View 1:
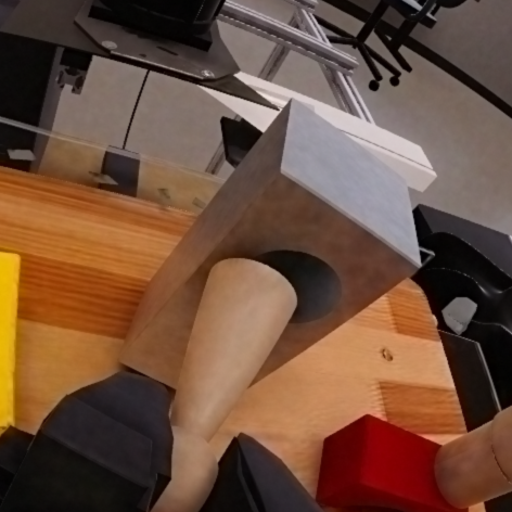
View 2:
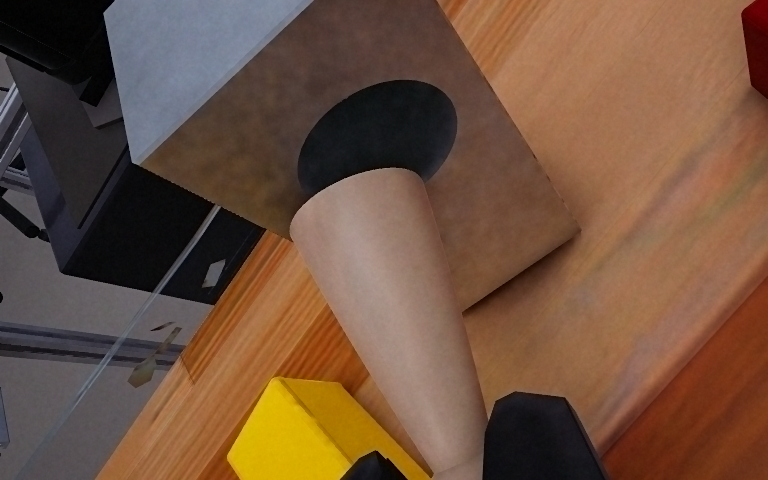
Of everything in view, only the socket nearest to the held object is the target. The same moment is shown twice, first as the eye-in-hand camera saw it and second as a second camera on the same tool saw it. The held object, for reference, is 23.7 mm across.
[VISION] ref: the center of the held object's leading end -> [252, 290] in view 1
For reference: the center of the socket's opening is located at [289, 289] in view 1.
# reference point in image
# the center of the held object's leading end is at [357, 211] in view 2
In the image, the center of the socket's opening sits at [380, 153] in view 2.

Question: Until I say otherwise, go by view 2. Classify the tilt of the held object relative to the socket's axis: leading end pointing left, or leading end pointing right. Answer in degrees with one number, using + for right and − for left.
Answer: 4
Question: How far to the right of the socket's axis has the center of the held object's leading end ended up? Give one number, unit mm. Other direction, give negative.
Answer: -7.7
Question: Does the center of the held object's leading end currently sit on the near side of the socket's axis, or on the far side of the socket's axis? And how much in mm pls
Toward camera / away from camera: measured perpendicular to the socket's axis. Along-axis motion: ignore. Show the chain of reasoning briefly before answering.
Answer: View 2: leading end at [357, 211], socket at [380, 153]
View 1: leading end at [252, 290], socket at [289, 289]
Let g be the gap along the axis, d the offset away from view 2's camera, and s the offset to the right in view 2
s ≈ -7.7 mm
In view 2 it looks 6.3 mm out along the axis: 0.75 g + 0.66 d + 0.04 s = 6.3
In view 1 it looks -9.2 mm across the axis (right is positive): -0.74 d + 0.67 s = -9.2
Solving: g = 4.0 mm, d = 5.5 mm
Final answer: 5.5 mm to the far side
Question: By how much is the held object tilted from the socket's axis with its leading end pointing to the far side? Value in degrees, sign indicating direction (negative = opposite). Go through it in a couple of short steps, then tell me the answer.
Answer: If it were straight, the held object would be seen about 53° from end-on
It's seen about 64° from end-on
Its rear end leans 64 - 53 = 11° to the far side, so its leading end points to the near side
Final answer: -11
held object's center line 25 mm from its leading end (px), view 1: [216, 372]
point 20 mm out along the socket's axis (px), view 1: [280, 351]
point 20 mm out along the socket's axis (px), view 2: [433, 246]
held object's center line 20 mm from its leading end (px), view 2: [404, 319]
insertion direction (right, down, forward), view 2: [-0.38, -0.75, 0.55]
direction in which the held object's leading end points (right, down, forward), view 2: [-0.37, -0.85, 0.38]
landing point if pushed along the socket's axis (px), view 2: [349, 194]
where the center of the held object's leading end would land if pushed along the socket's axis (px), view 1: [254, 279]
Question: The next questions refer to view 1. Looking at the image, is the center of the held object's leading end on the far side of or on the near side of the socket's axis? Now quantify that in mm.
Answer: 1.5 mm to the near side
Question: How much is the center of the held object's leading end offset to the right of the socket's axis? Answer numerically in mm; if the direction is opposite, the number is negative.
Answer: -9.3
